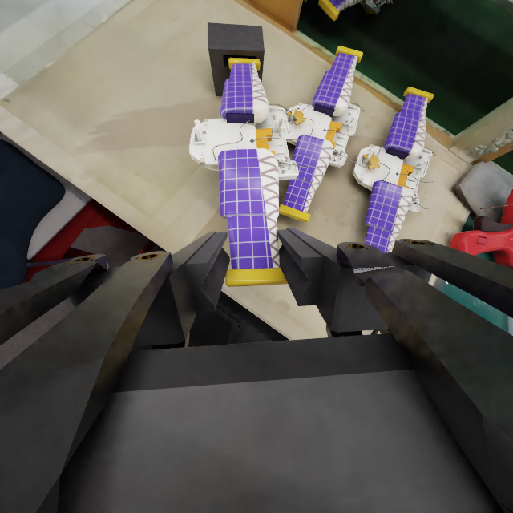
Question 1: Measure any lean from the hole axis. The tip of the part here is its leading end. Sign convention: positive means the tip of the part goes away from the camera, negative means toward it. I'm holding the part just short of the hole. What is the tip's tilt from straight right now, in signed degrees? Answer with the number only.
13
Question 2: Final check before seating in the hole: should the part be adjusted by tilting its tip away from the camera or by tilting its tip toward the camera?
It should be adjusted by tilting its tip 13° toward the camera.
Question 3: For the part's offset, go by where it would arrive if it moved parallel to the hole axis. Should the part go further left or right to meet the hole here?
left
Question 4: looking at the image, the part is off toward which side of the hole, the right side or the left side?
the right side
